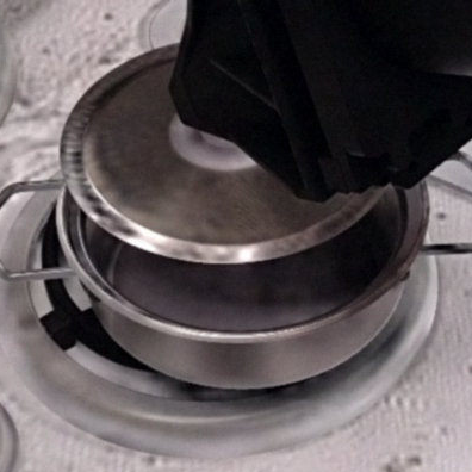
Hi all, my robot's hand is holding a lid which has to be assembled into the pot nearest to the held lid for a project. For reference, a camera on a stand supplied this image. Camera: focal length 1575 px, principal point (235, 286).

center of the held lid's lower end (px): (228, 142)
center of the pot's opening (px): (242, 198)
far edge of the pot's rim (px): (237, 83)
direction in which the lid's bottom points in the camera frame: [0.02, 0.68, 0.73]
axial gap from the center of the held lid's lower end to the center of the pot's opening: 2.4 mm
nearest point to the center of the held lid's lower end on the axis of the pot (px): (242, 192)
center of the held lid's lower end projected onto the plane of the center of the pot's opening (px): (228, 149)
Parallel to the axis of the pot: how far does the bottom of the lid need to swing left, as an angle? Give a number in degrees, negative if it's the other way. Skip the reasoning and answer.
-1
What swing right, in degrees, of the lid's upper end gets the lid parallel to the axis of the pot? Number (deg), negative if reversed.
-1
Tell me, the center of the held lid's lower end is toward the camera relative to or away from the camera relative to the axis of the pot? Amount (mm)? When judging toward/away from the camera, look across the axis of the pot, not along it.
away, 20.4 mm
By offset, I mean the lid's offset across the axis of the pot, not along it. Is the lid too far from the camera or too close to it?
Too far from the camera, by 20.4 mm.
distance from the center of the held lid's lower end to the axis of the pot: 20.6 mm
